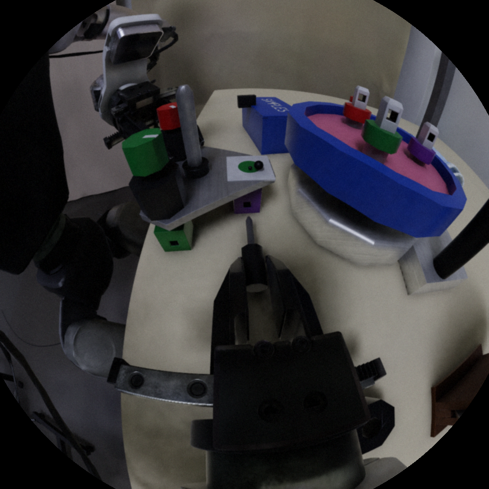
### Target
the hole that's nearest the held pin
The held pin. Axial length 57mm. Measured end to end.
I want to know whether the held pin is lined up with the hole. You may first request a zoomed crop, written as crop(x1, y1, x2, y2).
crop(200, 170, 300, 270)
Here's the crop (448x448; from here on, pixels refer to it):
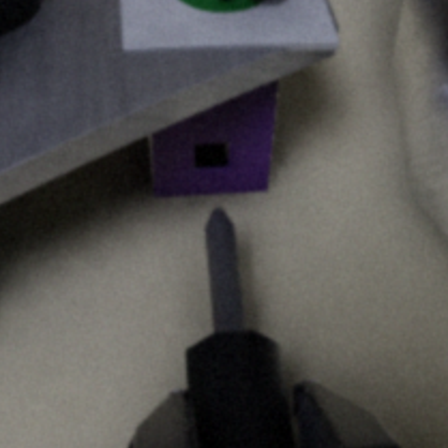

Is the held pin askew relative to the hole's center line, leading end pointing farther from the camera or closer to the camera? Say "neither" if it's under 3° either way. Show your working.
Leading end at [217, 210]
30 mm back along its center line: [233, 360]
If it were straight, that would be at [237, 361]
The difference has a component of 1.3 px closer to the camera
At about 3.52 px/mm, that's 1.3 / 3.52 = 0.4 mm
Its back end leans asin(0.4 / 30) = 1° that way, so its leading end points farther from the camera
So: neither

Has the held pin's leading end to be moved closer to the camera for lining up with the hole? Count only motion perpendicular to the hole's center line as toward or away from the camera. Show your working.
Leading end at [217, 210], hole at [212, 157]
Gap along the axis ≈ 15.3 mm
Pushed straight in, it lands at [209, 148]
Its miss has a component of 9.6 px closer to the camera
Scale that way ≈ 3.9 px/mm
Offset = 9.6 / 3.9 = 2.5 mm
So: No
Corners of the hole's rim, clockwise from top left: [195, 146], [229, 144], [228, 168], [195, 170]
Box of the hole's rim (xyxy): [195, 144, 229, 170]
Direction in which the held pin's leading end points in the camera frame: [-0.06, -0.83, 0.56]
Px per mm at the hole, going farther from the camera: 3.9
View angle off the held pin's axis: 48°
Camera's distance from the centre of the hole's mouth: 15.7 cm
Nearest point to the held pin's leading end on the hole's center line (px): [220, 219]
